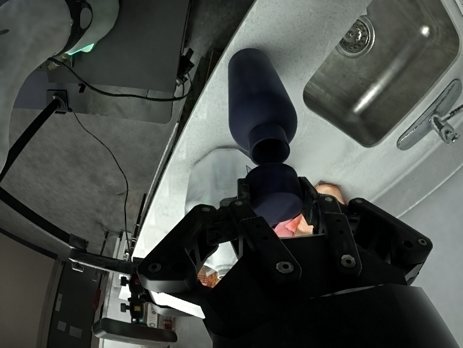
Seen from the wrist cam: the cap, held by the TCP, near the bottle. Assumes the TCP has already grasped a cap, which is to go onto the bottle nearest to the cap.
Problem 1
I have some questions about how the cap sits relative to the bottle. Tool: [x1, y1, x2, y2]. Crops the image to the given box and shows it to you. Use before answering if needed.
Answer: [210, 130, 330, 250]
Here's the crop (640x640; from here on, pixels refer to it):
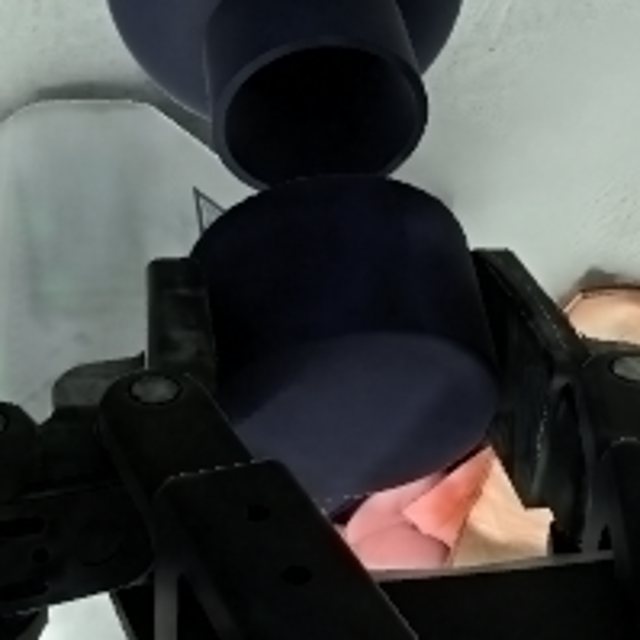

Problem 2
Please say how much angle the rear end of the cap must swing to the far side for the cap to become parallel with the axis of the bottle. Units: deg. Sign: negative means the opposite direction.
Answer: -1

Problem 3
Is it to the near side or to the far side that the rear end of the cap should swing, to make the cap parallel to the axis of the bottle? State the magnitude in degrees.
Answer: Near side, 1°

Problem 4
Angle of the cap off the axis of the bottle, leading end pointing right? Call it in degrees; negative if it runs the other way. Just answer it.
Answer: 1

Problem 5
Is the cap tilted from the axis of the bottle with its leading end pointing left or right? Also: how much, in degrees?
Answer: Right, 1°

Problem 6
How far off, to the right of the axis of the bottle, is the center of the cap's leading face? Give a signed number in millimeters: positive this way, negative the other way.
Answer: -4

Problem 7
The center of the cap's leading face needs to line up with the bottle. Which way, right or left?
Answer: Right
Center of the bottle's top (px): (321, 123)
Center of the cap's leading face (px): (326, 270)
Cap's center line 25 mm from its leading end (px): (348, 412)
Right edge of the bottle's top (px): (429, 102)
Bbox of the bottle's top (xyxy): [212, 36, 427, 200]
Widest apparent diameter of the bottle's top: 217 px
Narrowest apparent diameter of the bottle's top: 160 px
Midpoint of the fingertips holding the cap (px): (329, 309)
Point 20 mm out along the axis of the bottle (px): (339, 210)
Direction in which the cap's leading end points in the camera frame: [-0.01, -0.75, 0.66]
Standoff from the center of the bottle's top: 31 mm
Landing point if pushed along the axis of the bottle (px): (300, 128)
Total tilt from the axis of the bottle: 2°
